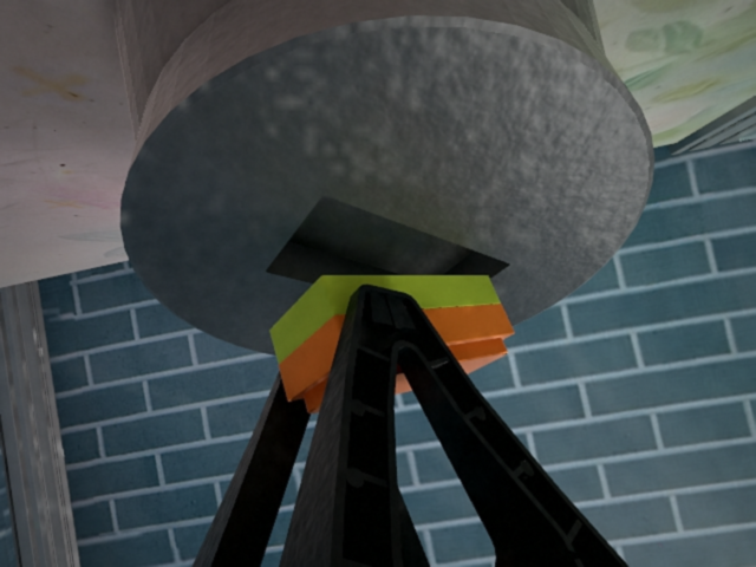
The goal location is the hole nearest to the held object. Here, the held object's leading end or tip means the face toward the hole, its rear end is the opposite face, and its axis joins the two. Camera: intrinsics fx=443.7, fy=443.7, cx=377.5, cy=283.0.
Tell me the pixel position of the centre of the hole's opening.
(393, 267)
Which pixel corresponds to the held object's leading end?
(387, 300)
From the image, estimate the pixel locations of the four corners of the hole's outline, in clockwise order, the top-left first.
(323, 194), (511, 264), (438, 314), (264, 271)
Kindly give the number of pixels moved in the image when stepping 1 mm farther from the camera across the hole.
1.8
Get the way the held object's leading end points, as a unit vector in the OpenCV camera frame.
[-0.32, -0.87, 0.36]
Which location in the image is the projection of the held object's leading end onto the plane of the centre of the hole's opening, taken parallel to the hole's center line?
(382, 269)
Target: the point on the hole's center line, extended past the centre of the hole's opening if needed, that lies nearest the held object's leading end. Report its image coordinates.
(398, 299)
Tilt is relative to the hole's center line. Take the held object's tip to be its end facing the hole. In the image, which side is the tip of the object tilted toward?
Left
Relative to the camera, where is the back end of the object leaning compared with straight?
Away from the camera
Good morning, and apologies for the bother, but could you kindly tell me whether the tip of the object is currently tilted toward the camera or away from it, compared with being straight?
Toward
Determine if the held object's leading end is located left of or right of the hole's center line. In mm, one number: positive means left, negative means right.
+3.4
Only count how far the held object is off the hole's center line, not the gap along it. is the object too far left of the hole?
yes
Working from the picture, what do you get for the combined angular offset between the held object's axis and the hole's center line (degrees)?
15°
